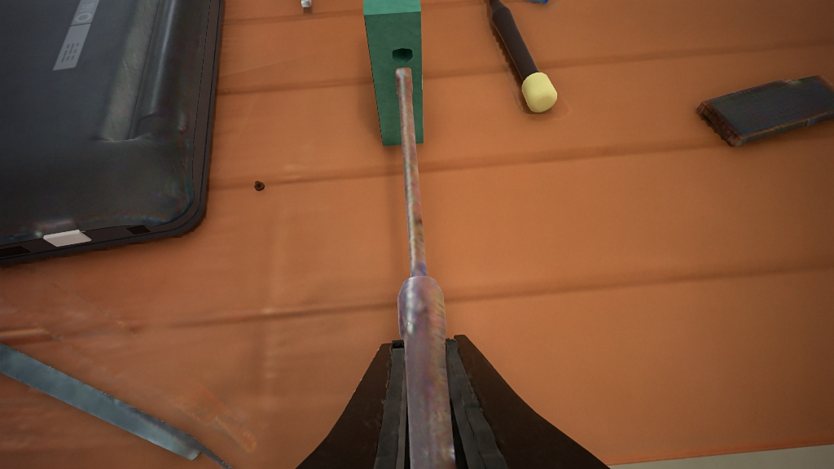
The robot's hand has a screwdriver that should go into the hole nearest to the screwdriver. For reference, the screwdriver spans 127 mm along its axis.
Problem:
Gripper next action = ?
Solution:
Swing the screwdriver's rear end 5° toward the camera, pivoting on its leading end. Move the screwdriver 2 mm away from the camera. Then guide it straight in.
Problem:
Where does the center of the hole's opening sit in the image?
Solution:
(402, 55)
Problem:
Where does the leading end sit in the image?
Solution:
(403, 70)
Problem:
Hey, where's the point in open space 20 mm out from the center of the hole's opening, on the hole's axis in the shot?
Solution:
(405, 96)
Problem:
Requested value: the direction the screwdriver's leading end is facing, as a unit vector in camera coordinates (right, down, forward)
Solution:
[-0.07, -0.90, 0.42]
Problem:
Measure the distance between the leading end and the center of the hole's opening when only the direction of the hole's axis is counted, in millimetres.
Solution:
10 mm
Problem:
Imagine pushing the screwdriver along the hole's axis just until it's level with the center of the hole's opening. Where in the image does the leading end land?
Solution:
(401, 51)
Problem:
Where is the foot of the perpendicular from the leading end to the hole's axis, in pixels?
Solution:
(403, 74)
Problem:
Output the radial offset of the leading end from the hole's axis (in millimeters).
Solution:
2 mm
